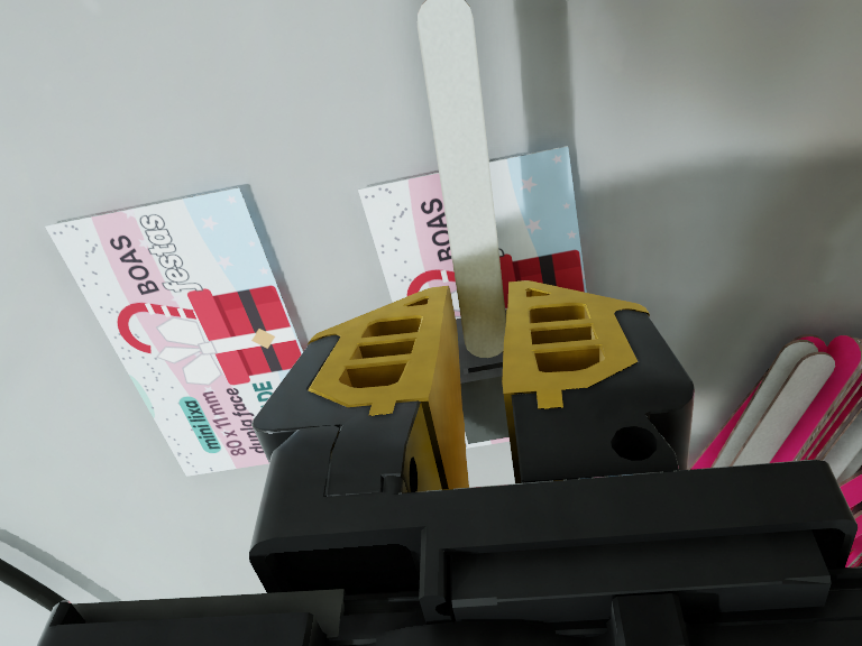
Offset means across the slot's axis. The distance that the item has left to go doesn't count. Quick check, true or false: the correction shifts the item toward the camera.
False
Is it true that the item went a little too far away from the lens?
No
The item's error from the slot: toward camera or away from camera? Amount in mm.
Toward camera, 2.3 mm.
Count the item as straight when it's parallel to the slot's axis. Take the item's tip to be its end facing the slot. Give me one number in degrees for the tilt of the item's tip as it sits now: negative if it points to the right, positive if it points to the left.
+4.3°
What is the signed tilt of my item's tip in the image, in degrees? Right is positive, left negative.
-4.3°
